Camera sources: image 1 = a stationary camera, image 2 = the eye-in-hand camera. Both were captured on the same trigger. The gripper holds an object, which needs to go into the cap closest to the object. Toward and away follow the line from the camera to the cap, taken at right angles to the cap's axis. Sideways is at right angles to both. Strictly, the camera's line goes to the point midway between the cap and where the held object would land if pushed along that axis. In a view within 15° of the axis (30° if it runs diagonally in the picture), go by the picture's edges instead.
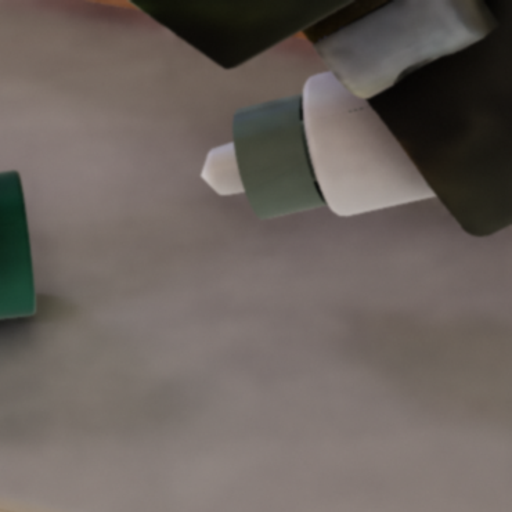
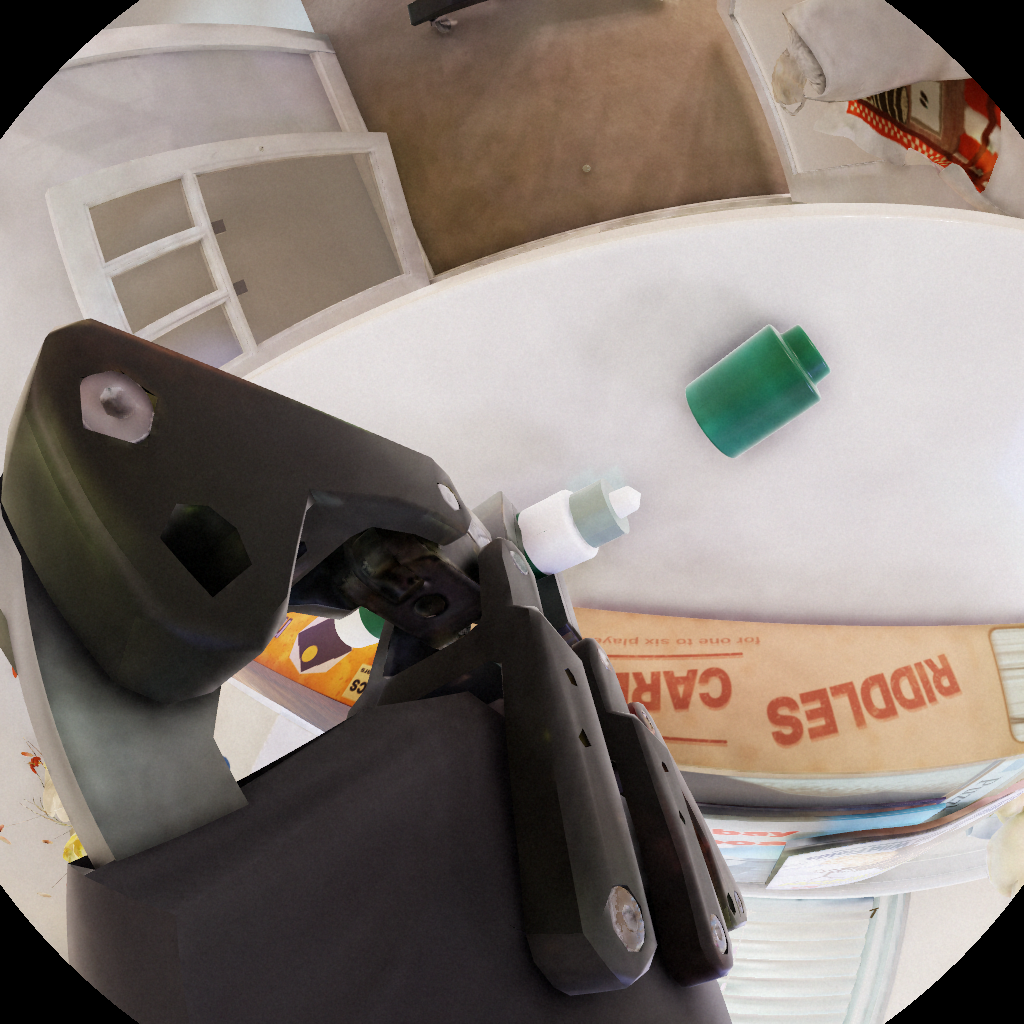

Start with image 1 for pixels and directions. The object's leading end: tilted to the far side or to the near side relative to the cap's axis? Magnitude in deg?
20.4 degrees to the far side
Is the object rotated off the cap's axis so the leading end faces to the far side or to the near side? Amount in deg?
20.4 degrees to the far side
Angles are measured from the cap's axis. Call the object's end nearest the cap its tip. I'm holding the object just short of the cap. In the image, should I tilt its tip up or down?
Up
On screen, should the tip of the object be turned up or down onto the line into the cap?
up
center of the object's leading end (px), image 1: (200, 175)
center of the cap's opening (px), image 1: (27, 242)
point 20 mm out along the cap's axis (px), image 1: (183, 223)
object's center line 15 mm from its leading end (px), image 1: (314, 149)
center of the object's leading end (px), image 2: (640, 493)
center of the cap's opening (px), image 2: (711, 421)
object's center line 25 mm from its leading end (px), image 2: (551, 536)
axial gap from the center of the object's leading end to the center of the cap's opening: 0.0229 m
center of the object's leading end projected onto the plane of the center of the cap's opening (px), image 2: (719, 442)
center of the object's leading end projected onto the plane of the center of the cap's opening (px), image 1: (21, 197)
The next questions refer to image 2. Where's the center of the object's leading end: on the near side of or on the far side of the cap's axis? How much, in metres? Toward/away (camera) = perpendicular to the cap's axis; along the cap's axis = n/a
0.0036 m to the near side
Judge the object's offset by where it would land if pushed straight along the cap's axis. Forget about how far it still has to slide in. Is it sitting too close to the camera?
Yes
